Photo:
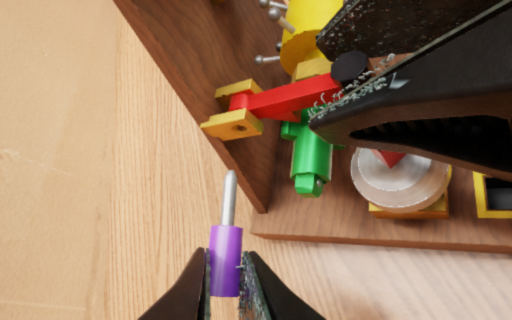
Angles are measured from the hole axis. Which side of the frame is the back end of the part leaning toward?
Right

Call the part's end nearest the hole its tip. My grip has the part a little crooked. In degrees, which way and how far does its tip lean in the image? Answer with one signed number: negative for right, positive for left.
6°

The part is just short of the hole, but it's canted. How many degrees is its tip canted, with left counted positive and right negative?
+6°

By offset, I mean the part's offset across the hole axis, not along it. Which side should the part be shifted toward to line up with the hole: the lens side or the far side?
the far side

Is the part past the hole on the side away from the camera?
No
